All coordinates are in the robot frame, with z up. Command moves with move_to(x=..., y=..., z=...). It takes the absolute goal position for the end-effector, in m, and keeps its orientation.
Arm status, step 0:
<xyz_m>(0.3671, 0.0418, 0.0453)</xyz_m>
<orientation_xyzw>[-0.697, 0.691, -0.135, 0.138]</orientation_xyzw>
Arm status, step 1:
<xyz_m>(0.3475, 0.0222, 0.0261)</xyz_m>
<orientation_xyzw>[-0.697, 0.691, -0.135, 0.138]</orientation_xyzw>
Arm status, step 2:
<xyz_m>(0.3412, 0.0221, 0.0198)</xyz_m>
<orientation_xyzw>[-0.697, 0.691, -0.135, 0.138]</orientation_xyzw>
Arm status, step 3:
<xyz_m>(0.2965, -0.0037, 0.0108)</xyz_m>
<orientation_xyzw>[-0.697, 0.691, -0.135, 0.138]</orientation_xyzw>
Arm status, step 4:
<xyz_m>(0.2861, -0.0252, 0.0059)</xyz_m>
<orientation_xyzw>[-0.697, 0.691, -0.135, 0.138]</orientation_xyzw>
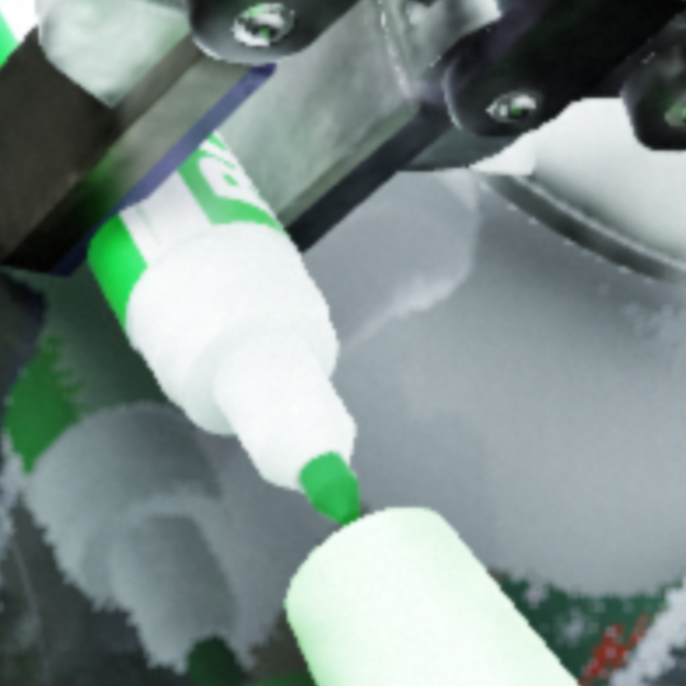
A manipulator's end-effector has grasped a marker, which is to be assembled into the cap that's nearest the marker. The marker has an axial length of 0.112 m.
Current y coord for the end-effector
-0.0252 m

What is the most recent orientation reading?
[-0.697, 0.691, -0.135, 0.138]
